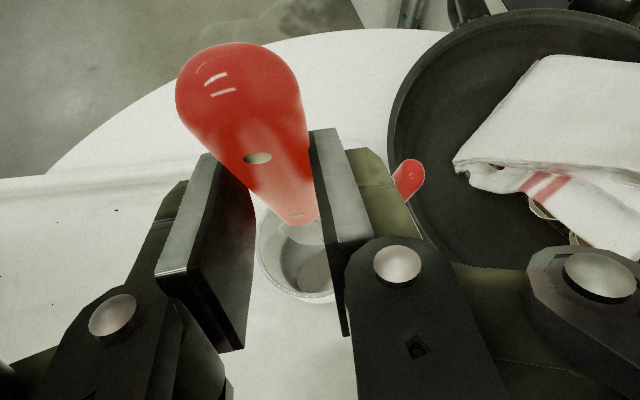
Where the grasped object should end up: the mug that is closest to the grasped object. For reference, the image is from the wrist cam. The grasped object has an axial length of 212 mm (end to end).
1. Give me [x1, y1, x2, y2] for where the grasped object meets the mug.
[180, 130, 430, 380]
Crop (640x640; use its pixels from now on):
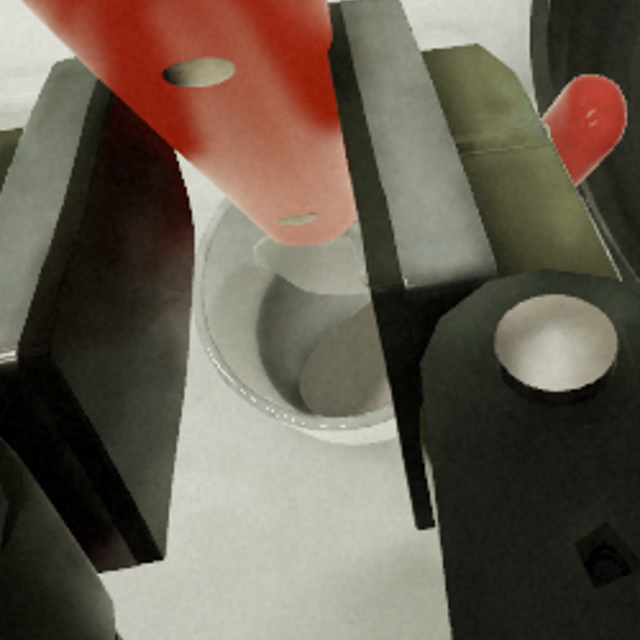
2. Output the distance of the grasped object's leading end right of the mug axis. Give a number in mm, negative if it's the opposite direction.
5.2
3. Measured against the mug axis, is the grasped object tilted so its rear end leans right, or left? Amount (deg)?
0°
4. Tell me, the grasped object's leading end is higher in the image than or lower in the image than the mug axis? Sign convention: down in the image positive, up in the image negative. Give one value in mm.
4.2
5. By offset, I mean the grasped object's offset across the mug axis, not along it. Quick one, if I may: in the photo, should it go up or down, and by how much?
Up, 4.2 mm
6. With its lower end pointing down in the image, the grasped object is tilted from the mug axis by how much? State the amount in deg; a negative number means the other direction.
-6
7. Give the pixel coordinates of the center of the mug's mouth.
(334, 279)
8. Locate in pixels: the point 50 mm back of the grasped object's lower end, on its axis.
(338, 269)
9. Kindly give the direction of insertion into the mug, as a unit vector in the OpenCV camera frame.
[0.06, 0.32, 0.95]
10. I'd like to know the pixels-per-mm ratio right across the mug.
3.6
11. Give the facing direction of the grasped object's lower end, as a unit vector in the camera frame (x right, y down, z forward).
[0.06, 0.22, 0.97]
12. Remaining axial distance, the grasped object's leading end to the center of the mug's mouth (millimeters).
Can't tell exactly from nearly end-on: about 0 to 14 mm. A side view would settle it.
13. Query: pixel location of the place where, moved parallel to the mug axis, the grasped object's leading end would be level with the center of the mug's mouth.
(353, 294)
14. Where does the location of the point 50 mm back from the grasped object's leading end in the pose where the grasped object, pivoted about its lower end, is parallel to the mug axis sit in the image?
(338, 247)
